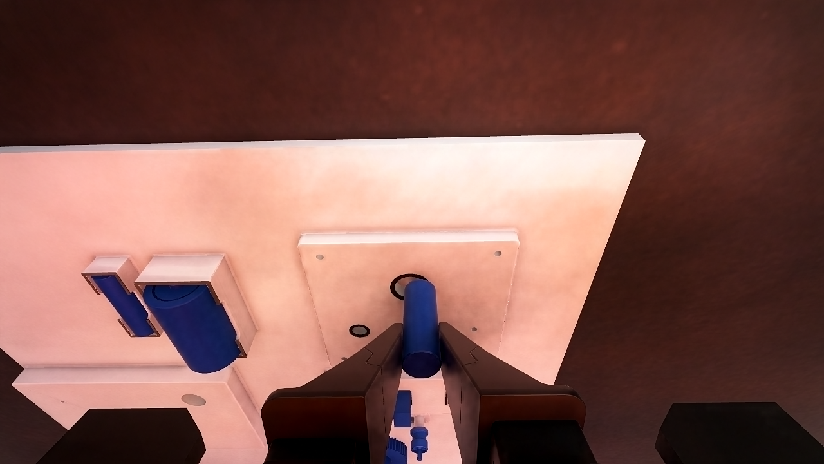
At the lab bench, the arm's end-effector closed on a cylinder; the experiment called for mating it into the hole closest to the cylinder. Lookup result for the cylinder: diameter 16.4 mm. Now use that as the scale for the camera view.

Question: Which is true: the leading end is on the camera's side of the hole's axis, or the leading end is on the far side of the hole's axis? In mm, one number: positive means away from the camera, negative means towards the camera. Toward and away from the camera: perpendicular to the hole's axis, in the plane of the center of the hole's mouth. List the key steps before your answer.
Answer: Leading end at (420,291), hole at (410,288)
Gap along the axis ≈ 8.5 mm
Pushed straight in, it lands at (419,279)
Its miss has a component of 8.4 px towards the camera
Scale that way ≈ 1.28 px/mm
Offset = 8.4 / 1.28 = 6.6 mm
Final answer: -6.6
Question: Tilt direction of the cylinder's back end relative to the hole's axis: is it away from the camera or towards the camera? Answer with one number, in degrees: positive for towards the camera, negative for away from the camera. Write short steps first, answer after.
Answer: If it were straight, the cylinder would be seen about 48° from end-on
It's seen about 38° from end-on
Its back end leans 48 - 38 = 10° towards the camera, so its leading end points away from the camera
Final answer: 10
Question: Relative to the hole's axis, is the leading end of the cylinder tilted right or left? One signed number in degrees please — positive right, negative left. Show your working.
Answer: Leading end at (420,291)
30 mm back along its center line: (420,332)
If it were straight, that would be at (420,340)
The difference has a component of 0.0 px right
At about 2.19 px/mm, that's 0.0 / 2.19 = 0.0 mm
Its back end leans asin(0.0 / 30) = 0° that way
Final answer: 0
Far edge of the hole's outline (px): (410,298)
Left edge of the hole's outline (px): (394,288)
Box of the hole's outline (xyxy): [394, 277, 426, 298]
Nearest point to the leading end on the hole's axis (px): (410,299)
